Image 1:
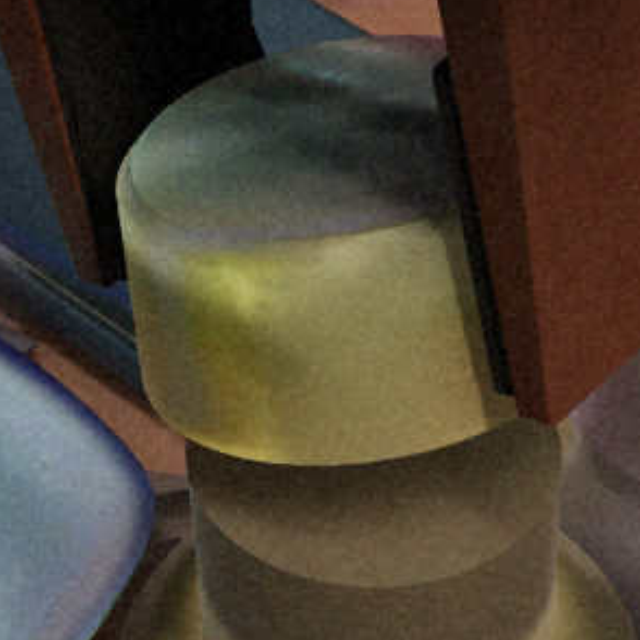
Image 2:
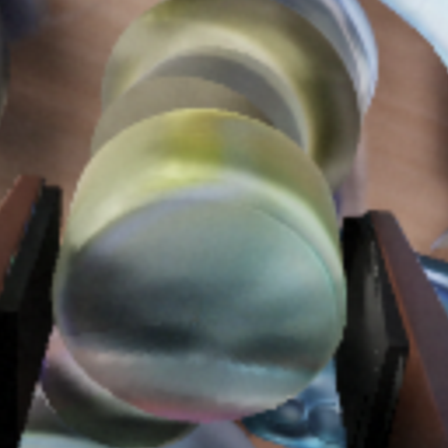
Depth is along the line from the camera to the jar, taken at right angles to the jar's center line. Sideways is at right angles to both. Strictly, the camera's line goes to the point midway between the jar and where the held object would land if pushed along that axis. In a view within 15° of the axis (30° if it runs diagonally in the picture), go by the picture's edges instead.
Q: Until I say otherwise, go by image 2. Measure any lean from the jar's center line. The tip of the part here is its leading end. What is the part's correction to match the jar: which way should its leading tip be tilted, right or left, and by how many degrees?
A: Right, 13 degrees
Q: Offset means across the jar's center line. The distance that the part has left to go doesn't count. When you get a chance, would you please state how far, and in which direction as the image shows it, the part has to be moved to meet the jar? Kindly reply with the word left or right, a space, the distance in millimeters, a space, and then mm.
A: left 7.3 mm
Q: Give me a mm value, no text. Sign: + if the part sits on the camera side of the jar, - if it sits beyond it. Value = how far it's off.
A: -4.4
